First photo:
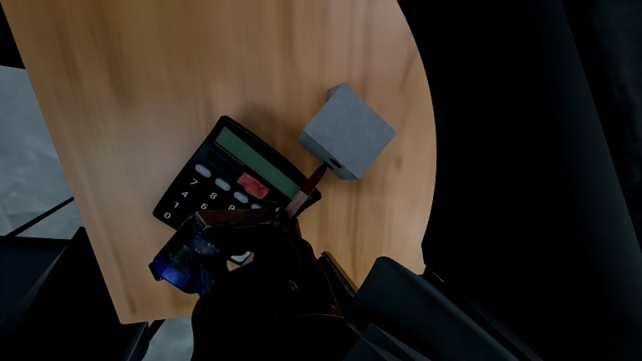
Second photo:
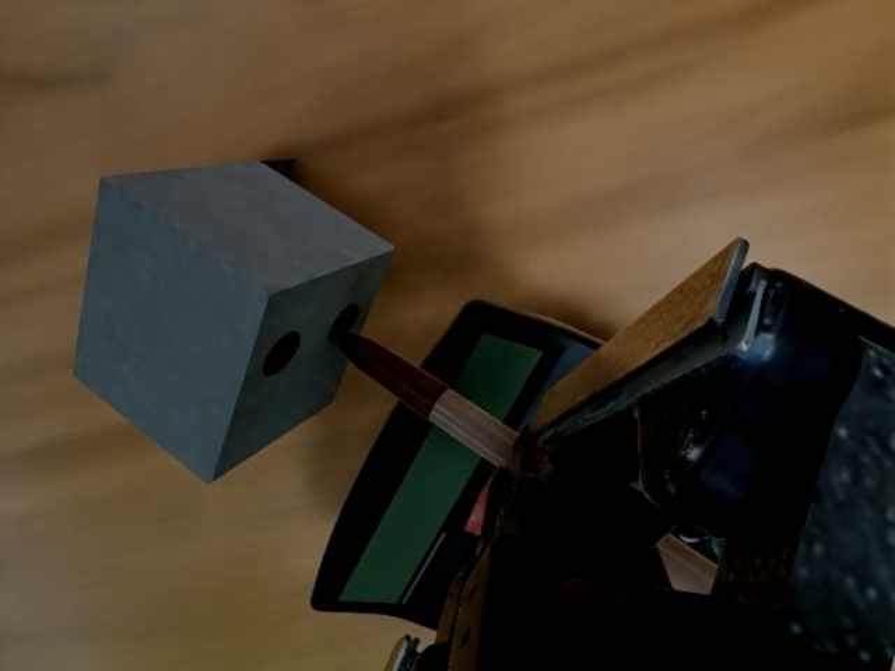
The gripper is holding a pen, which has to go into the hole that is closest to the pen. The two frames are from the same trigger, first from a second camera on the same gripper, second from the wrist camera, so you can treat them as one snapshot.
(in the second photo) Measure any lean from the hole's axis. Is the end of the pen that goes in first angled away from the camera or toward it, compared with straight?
away

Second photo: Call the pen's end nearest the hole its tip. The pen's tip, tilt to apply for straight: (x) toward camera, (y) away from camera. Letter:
x

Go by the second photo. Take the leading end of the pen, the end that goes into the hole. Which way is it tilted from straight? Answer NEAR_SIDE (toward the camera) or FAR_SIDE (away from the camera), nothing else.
FAR_SIDE

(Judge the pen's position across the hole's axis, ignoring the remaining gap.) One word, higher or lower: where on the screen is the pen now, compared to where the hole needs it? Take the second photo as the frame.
lower

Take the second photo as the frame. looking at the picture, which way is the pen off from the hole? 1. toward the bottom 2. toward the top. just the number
1
